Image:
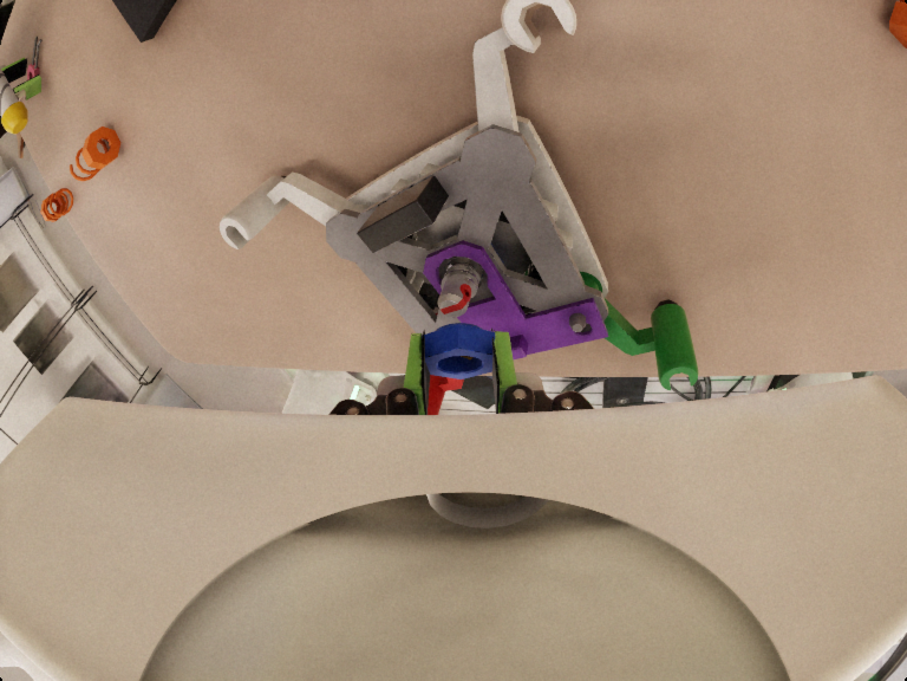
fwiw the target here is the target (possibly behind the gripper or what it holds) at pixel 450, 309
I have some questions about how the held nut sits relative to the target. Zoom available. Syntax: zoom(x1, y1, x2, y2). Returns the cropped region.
zoom(400, 260, 520, 380)
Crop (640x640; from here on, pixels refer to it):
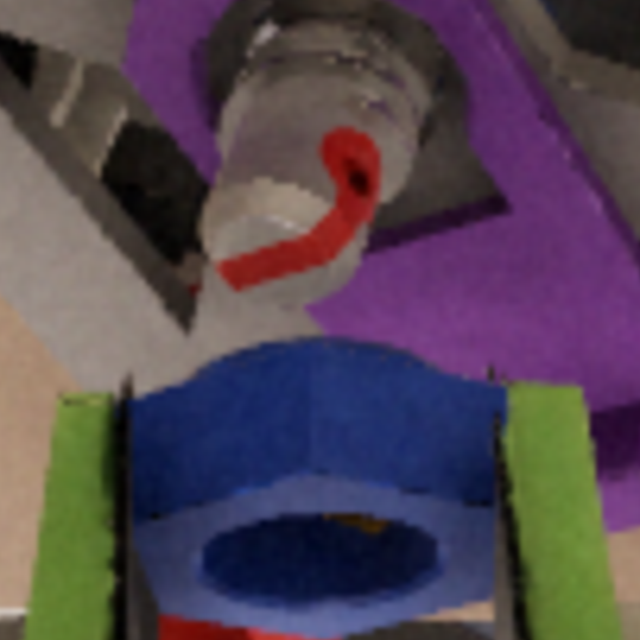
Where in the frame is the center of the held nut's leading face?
[314, 403]
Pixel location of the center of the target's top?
[271, 262]
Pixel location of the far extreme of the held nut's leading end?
[280, 467]
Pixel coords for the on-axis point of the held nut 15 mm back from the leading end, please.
[319, 554]
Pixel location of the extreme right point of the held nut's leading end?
[462, 411]
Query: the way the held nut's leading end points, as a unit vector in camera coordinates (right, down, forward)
[-0.02, -0.90, 0.44]
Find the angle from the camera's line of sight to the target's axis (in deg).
45.8 degrees
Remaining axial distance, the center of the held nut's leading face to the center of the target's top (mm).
15.4 mm
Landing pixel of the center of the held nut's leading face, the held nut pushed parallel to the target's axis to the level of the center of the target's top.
[351, 288]
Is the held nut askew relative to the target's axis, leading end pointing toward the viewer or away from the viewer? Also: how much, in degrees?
Toward, 12.2 degrees
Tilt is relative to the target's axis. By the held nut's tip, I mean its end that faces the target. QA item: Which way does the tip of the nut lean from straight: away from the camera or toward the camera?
The tip leans 12.2° toward the camera.
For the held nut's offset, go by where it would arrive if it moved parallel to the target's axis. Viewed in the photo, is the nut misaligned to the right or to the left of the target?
Right
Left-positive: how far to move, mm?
8.2 mm
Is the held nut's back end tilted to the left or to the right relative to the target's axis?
Right
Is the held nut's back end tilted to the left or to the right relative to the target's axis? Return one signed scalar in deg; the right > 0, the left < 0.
18.0
